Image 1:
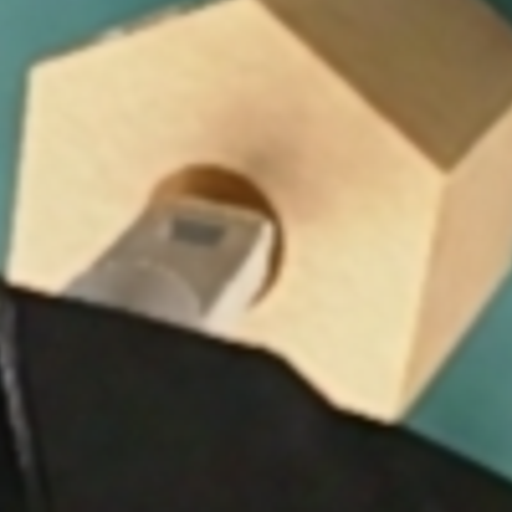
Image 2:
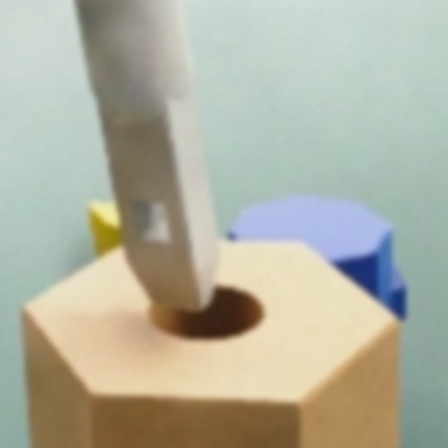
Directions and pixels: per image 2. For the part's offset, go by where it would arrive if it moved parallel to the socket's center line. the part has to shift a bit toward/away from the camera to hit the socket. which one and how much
away, 1.2 mm
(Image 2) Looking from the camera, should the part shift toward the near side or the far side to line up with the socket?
Far side
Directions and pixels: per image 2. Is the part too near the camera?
Yes
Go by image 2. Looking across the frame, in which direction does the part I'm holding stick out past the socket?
To the left.
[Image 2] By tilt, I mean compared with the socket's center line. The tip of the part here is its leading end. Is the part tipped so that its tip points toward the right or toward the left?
Its tip points toward the right.
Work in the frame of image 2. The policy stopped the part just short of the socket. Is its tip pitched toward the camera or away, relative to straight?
Its tip is pitched toward the camera.
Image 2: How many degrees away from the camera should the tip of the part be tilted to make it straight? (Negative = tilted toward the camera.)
5°
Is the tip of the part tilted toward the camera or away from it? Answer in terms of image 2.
toward
